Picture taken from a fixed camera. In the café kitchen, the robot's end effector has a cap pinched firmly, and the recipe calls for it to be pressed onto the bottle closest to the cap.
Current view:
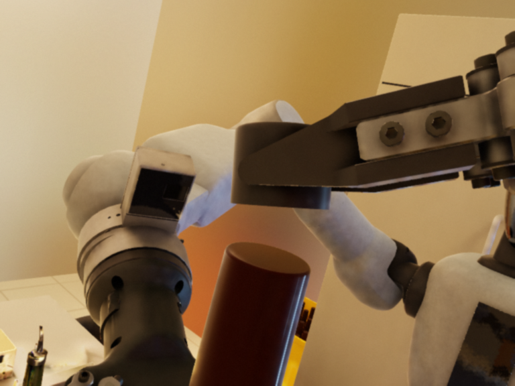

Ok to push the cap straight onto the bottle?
Not yet. Tilt the cap's rear end 10.9° to the right and 9.4° toward the viewer, pivoting on its leading end. Move the cap 0.6 mm to the right. Then push it straight on.
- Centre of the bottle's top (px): (268, 256)
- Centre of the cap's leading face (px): (279, 206)
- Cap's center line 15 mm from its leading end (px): (283, 158)
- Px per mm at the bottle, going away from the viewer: 0.9
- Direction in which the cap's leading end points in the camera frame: [-0.07, 1.00, -0.01]
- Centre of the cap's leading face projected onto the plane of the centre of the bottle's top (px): (266, 256)
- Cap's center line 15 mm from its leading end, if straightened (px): (292, 159)
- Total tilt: 14.3°
